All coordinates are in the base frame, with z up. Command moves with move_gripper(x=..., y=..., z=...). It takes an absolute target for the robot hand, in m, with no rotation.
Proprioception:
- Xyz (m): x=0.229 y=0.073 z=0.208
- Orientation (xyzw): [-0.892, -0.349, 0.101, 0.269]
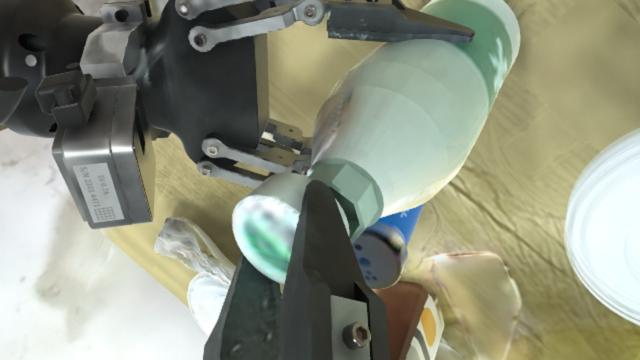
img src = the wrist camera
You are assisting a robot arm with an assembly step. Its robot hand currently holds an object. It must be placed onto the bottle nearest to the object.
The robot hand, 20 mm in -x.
move_gripper(x=0.209, y=0.073, z=0.208)
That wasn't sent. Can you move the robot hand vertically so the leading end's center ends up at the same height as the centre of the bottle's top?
move_gripper(x=0.229, y=0.073, z=0.199)
